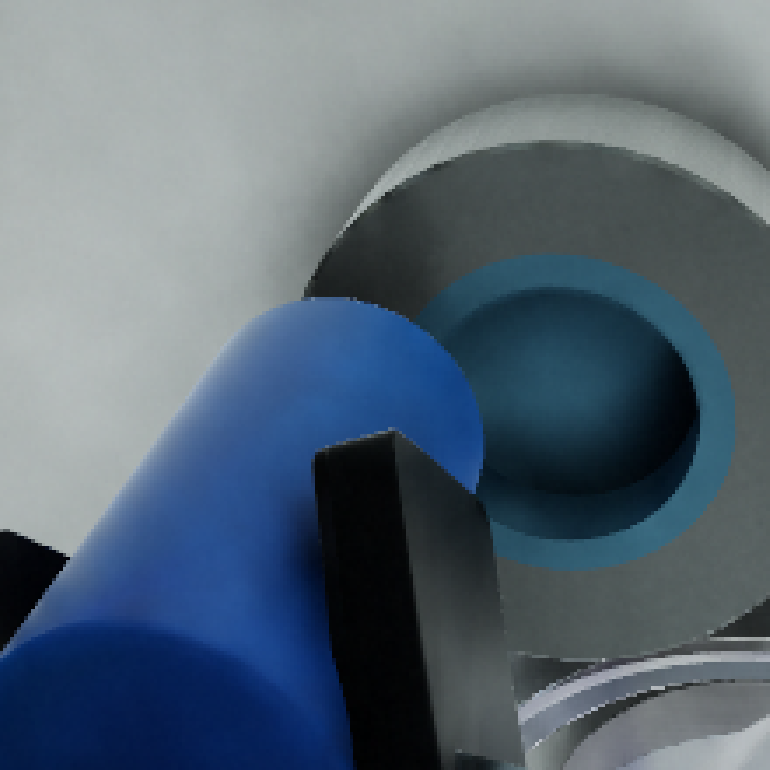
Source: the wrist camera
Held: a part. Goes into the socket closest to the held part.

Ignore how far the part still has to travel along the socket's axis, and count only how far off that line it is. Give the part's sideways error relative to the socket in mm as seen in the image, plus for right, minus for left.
-21 mm

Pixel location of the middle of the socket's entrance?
(558, 417)

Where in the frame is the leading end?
(341, 430)

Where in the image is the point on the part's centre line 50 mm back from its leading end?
(189, 723)

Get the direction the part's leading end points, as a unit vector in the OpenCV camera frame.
[0.22, -0.34, 0.91]

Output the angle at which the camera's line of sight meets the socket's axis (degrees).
25 degrees

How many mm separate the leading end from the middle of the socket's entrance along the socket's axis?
16 mm

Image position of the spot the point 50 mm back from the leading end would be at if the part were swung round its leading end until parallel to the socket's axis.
(190, 716)

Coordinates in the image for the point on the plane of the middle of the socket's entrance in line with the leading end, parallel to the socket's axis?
(373, 369)

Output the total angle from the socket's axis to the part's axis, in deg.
1 degree
